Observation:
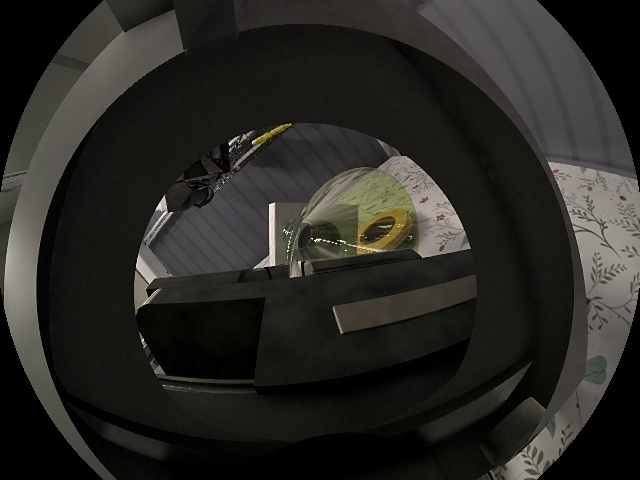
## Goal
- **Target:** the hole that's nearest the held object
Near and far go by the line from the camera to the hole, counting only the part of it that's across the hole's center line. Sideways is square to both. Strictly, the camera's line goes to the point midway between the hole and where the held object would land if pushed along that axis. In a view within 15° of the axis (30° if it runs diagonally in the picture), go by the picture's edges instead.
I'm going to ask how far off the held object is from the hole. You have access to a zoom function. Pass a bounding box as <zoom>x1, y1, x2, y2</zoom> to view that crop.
<zoom>210, 150, 390, 330</zoom>
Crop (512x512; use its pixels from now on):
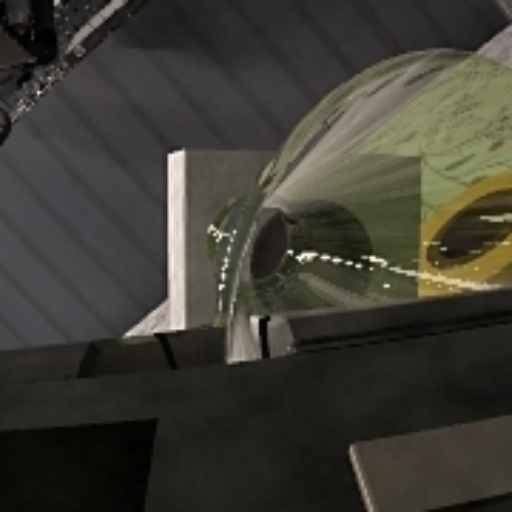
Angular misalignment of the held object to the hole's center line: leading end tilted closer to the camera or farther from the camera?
closer
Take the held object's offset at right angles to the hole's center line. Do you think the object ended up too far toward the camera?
Yes
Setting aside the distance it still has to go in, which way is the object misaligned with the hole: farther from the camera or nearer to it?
Nearer
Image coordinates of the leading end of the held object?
(252, 242)
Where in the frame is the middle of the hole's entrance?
(314, 264)
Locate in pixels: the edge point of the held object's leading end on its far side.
(293, 258)
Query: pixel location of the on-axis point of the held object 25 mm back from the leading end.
(298, 258)
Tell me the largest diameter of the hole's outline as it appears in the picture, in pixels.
130
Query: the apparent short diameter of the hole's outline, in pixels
121
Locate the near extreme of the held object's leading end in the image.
(208, 224)
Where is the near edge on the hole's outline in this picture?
(254, 241)
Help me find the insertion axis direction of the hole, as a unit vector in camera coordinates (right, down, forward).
[-0.33, -0.12, 0.94]
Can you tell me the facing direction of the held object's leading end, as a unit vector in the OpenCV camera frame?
[-0.54, -0.18, 0.82]
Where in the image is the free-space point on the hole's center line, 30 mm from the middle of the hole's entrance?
(351, 278)
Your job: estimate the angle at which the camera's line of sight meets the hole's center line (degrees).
21
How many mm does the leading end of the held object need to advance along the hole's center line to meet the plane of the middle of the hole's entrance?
8 mm
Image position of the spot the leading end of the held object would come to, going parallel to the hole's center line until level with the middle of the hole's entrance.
(246, 239)
